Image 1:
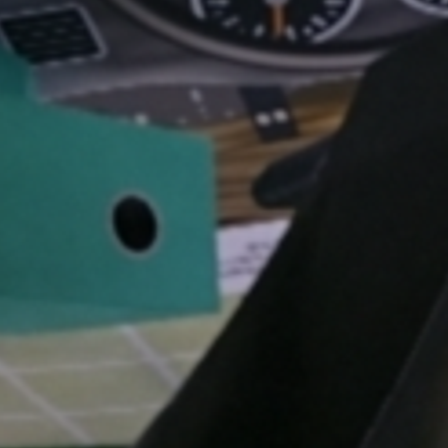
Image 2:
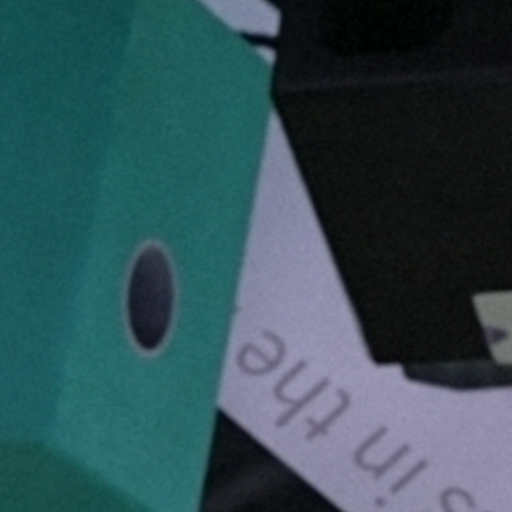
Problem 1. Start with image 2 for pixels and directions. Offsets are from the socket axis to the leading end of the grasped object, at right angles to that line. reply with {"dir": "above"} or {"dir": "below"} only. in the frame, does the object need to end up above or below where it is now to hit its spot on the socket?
{"dir": "above"}
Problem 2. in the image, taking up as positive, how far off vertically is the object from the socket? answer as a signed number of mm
-2.9 mm
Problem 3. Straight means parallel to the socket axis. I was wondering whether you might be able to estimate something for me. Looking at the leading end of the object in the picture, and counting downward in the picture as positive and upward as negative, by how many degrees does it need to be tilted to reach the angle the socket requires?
-7.1°
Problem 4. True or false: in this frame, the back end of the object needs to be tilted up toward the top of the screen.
False
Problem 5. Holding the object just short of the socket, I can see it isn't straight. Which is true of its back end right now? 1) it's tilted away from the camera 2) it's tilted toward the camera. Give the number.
1
